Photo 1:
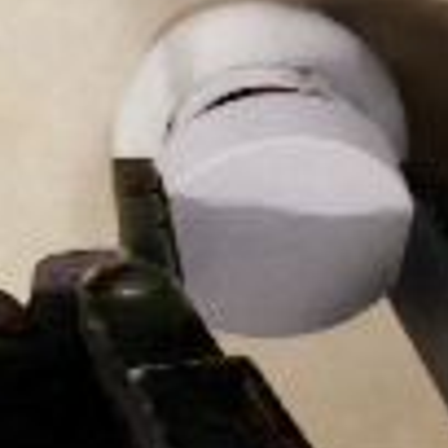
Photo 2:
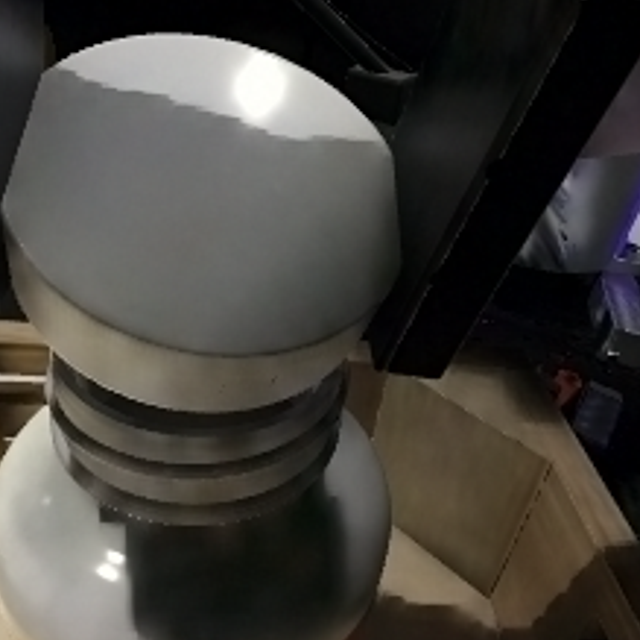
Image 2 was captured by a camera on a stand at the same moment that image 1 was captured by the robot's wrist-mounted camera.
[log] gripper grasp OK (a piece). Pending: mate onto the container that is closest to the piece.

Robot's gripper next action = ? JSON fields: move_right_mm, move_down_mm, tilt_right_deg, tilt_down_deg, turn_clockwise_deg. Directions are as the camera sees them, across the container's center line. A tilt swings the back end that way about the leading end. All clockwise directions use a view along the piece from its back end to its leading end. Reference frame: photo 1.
{"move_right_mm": 0.0, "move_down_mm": -0.3, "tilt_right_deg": -6, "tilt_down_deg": -25, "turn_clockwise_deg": 0}
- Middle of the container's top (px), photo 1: [265, 177]
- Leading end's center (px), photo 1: [270, 197]
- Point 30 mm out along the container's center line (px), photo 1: [278, 225]
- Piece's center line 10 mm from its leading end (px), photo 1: [281, 240]
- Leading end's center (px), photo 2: [203, 242]
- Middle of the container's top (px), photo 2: [201, 334]
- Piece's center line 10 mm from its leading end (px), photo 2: [217, 180]
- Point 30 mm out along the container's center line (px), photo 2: [208, 75]
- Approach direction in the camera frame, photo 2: [-0.11, 0.82, 0.56]
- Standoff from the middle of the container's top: 12.6 mm
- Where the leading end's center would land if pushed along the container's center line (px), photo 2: [201, 335]
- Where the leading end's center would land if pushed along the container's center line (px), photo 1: [265, 179]
